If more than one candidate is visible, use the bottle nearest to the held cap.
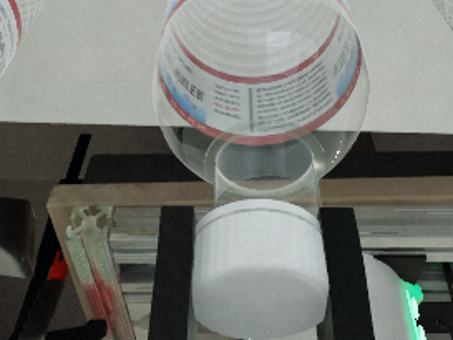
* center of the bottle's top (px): (264, 168)
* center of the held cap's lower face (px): (257, 243)
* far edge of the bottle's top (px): (266, 207)
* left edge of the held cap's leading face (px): (191, 245)
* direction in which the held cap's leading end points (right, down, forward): [0.02, -0.63, 0.78]
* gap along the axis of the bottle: 0.0217 m
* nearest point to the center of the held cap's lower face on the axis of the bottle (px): (269, 243)

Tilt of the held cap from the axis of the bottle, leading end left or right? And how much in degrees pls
0°

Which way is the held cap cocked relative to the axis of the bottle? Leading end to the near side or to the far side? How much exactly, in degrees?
far side, 1°
